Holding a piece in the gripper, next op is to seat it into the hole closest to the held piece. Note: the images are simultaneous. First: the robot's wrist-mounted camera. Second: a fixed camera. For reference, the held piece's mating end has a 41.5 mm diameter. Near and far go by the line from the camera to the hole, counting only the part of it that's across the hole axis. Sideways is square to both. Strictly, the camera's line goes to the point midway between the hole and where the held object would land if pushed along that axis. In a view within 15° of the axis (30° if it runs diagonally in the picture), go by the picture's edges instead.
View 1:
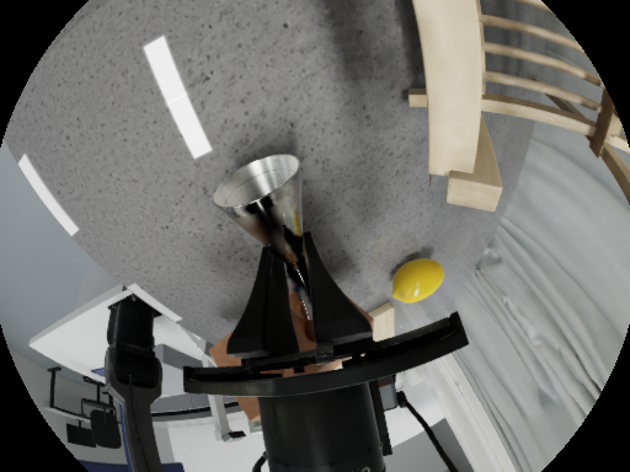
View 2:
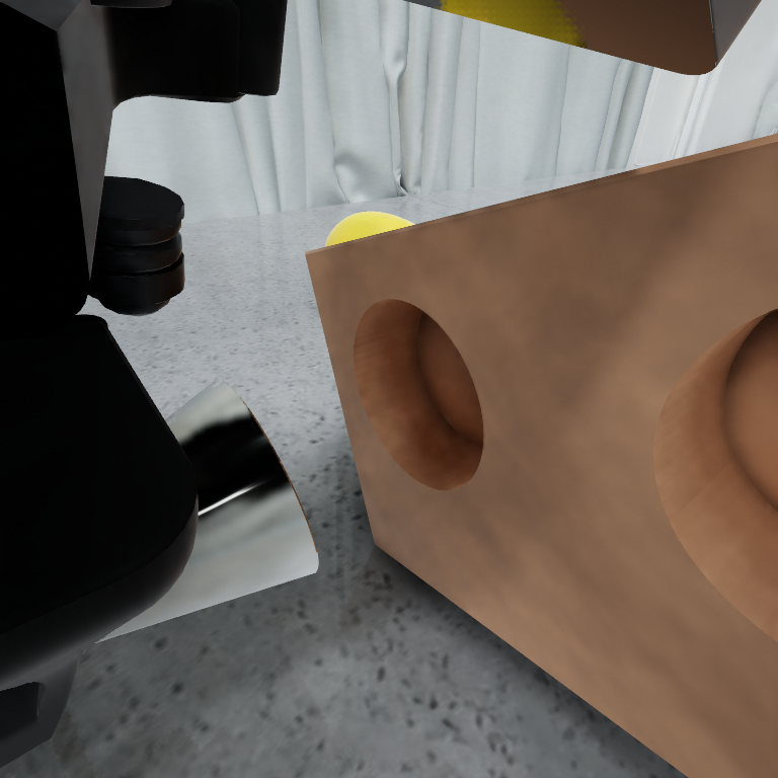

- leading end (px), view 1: [314, 297]
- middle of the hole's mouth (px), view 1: [321, 320]
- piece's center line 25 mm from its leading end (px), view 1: [305, 280]
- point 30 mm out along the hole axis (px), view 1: [313, 308]
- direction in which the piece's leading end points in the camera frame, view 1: [0.26, 0.70, 0.67]
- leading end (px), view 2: [263, 476]
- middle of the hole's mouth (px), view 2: [408, 398]
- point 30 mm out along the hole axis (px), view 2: [282, 452]
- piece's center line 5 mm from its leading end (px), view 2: [238, 489]
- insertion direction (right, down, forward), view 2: [0.80, -0.32, 0.51]
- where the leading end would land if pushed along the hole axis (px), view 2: [395, 416]
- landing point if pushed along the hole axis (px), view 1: [322, 311]
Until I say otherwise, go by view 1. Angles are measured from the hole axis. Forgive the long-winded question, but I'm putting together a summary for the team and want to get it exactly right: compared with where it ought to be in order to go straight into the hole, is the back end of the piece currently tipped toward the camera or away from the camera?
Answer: Away
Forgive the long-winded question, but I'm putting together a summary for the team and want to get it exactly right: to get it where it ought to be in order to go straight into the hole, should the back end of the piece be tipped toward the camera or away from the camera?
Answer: Toward
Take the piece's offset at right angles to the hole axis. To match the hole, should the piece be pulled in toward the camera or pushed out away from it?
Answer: Pulled in
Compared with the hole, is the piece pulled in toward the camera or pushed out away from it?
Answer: Pushed out
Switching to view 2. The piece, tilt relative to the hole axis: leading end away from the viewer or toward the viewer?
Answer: toward
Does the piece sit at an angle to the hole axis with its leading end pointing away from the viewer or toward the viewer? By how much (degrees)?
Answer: toward, 3°
